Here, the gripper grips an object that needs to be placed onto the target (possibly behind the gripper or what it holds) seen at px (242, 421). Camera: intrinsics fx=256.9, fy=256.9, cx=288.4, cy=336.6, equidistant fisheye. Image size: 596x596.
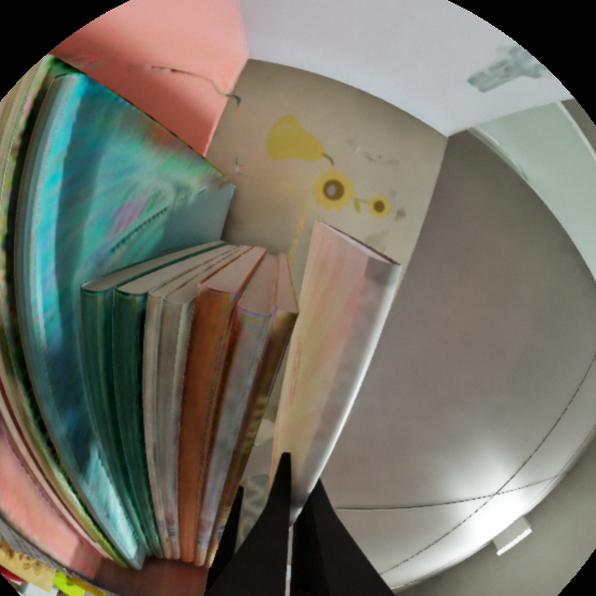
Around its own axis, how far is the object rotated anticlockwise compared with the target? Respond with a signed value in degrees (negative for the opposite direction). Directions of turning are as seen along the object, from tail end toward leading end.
5

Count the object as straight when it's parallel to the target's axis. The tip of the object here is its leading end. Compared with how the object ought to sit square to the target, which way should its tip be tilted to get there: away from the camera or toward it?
Toward it

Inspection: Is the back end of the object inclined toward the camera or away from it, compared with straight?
The back end is inclined 8° toward the camera.

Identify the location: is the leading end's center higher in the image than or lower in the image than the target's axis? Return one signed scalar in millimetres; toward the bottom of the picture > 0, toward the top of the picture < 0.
-18.3
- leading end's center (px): x=287, y=403
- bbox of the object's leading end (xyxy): [261, 220, 373, 564]
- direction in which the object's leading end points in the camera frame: [-0.99, -0.16, -0.05]
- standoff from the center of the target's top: 23.6 mm
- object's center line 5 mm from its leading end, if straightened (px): x=294, y=405
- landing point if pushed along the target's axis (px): x=251, y=395
